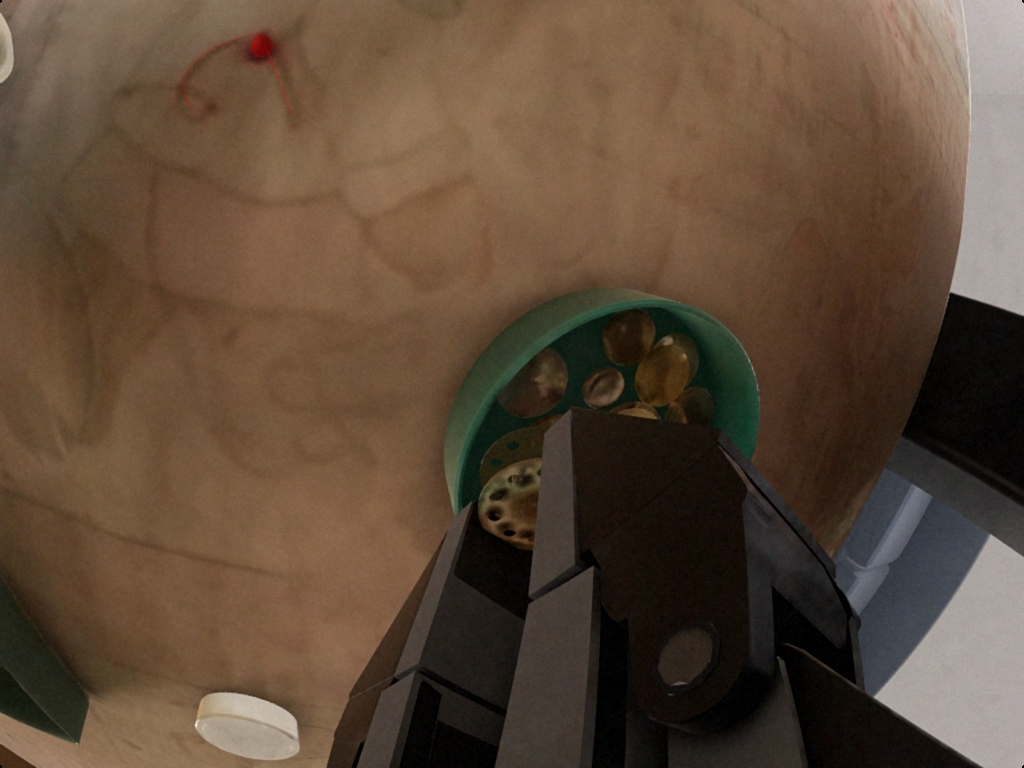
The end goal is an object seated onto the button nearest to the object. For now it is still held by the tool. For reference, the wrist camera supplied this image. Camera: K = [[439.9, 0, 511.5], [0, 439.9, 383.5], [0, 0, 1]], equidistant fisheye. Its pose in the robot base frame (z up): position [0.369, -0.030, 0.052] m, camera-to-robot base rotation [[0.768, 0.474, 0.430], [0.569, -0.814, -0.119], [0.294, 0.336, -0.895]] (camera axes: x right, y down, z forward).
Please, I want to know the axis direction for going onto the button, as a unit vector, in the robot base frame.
[0.00, 0.00, -1.00]

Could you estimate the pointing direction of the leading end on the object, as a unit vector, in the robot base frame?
[0.16, 0.23, -0.96]

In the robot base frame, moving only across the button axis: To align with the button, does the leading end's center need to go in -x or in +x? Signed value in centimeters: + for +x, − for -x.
+0.05

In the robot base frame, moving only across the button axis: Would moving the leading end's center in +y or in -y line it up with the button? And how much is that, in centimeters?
1.18 cm +y

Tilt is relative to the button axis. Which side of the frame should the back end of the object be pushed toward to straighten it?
Right

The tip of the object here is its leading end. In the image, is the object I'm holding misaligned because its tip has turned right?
Yes

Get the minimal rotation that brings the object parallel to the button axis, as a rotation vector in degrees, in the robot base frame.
[-13, 9, 0]

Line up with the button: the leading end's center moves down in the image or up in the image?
Up

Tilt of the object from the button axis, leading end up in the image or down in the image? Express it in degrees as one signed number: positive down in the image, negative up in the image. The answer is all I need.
-5

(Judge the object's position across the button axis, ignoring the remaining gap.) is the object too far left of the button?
yes

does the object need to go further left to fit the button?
no

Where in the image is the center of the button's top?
[533, 383]

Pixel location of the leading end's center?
[534, 471]

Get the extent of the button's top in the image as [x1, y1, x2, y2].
[495, 346, 569, 419]

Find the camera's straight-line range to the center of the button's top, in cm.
10.0 cm

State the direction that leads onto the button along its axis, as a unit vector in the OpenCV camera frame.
[-0.29, -0.34, 0.89]

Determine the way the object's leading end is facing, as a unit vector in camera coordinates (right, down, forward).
[-0.03, -0.44, 0.90]

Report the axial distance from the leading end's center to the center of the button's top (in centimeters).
2.17

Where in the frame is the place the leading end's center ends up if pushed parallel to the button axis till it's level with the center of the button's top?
[502, 424]

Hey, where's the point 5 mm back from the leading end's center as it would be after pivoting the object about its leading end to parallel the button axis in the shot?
[543, 485]

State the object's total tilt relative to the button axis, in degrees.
16
